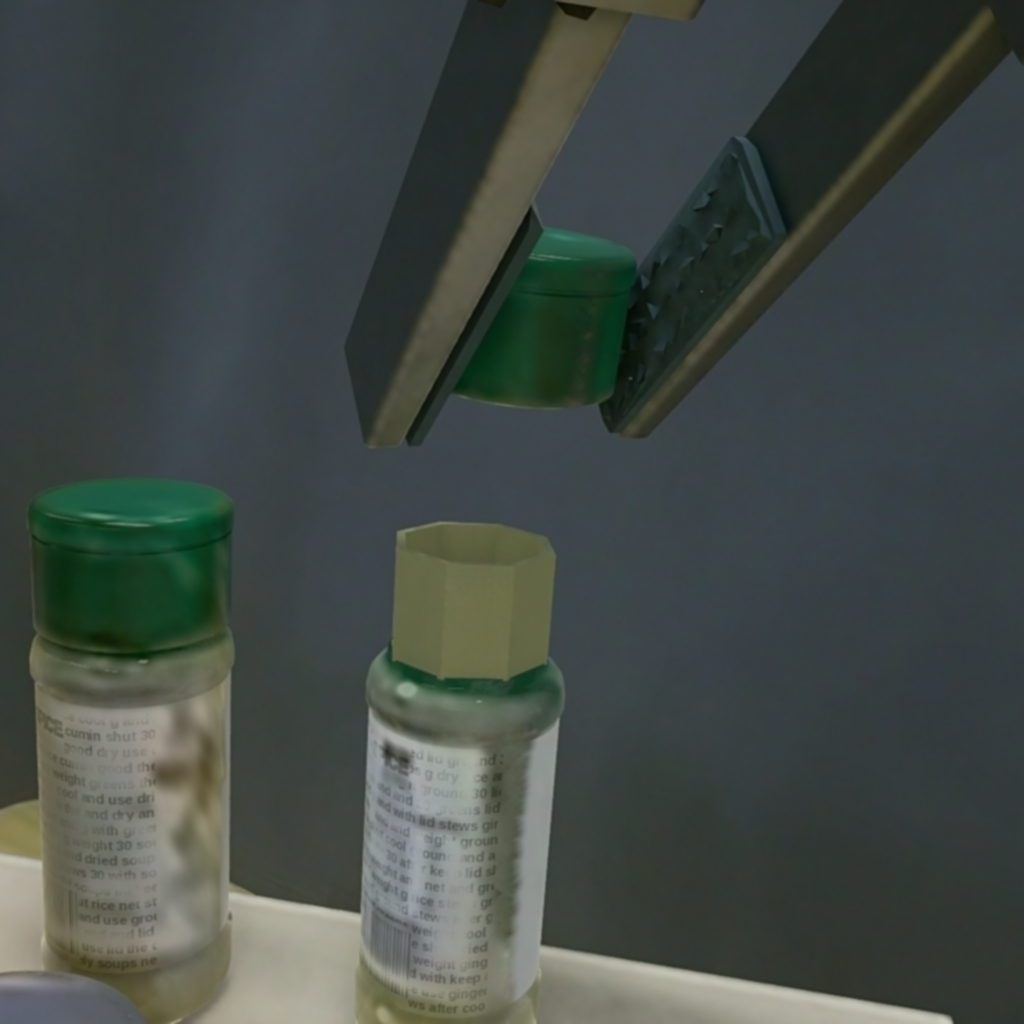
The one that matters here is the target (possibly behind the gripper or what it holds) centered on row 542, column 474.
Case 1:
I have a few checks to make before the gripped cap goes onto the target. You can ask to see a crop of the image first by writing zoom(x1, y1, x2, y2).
zoom(240, 210, 770, 740)
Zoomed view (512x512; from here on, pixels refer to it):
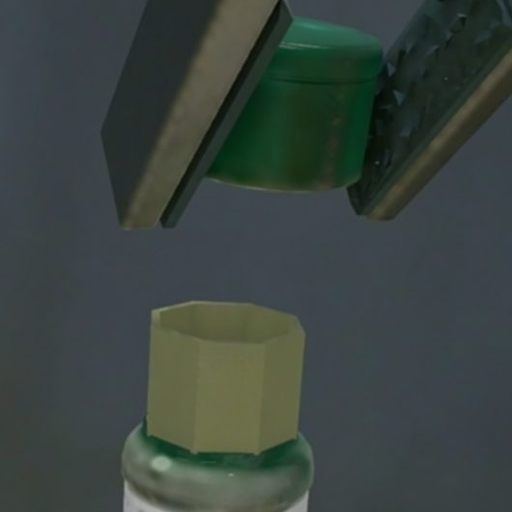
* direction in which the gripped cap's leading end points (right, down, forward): [-0.13, 0.92, 0.37]
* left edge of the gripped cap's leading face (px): (161, 149)
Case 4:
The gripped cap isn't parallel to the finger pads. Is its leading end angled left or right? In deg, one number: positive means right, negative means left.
-1
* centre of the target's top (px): (226, 321)
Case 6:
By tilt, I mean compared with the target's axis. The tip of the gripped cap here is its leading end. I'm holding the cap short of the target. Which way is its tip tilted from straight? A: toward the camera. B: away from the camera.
B
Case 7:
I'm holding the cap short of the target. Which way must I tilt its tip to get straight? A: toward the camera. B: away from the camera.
A
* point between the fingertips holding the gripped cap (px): (253, 175)
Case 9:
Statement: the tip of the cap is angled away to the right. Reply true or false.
false
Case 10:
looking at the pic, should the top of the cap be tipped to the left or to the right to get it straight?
left
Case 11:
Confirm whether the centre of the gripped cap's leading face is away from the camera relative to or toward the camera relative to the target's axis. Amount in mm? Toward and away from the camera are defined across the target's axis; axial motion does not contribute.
toward, 2 mm
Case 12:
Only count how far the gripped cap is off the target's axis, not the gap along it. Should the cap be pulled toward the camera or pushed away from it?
pushed
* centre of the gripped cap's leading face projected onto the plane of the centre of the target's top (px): (250, 326)
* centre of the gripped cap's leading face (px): (261, 162)
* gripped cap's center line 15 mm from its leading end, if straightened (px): (266, 73)
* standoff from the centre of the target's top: 29 mm
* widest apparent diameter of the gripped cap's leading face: 201 px
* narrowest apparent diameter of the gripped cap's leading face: 52 px
